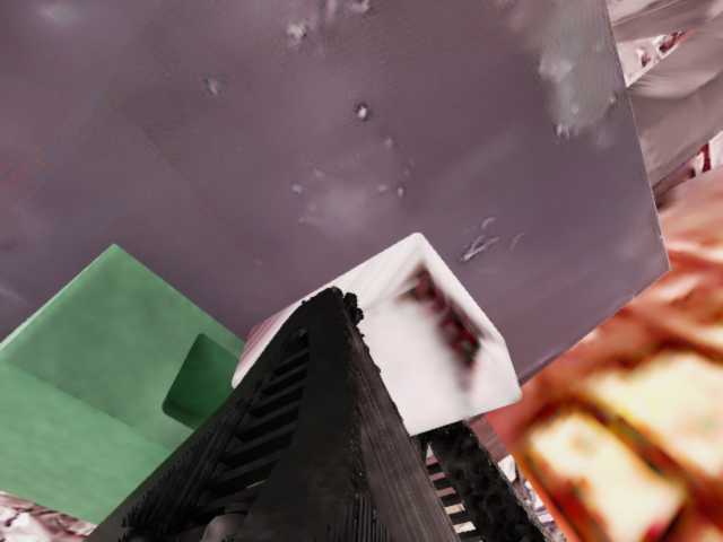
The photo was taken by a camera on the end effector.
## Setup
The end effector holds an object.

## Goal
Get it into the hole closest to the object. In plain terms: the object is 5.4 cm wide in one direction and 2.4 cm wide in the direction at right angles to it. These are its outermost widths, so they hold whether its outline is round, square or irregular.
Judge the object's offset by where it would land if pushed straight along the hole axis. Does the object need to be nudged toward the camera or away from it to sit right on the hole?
Toward it
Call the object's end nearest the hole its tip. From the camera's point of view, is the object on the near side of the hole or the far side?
The far side.
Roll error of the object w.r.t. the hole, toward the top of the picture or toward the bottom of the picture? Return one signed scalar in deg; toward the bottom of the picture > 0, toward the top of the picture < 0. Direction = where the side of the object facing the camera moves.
0.9
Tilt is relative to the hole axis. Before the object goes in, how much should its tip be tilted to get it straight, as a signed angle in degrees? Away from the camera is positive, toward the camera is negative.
-2.7°
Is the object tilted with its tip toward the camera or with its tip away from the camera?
It's tilted 2.7° with its tip away from the camera.
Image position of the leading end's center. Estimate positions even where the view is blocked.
[297, 395]
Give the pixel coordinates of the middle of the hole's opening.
[256, 414]
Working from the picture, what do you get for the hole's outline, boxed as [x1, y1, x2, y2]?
[158, 330, 319, 496]
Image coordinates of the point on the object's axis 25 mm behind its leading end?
[353, 370]
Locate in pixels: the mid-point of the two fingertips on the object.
[376, 349]
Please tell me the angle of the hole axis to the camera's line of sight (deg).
45.6
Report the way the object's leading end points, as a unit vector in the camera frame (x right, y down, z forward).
[-0.79, 0.45, 0.41]
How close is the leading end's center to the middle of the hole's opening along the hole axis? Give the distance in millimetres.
5 mm
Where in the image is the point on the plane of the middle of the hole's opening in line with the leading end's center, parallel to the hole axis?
[287, 400]
